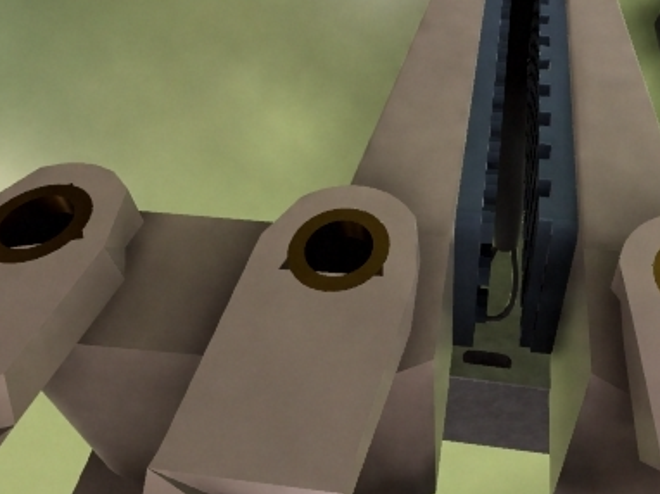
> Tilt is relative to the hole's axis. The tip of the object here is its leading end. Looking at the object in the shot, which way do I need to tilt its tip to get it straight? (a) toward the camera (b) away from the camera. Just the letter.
a

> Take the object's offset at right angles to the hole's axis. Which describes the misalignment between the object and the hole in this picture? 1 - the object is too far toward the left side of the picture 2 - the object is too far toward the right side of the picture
1

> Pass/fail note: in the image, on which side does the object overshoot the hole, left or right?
Left
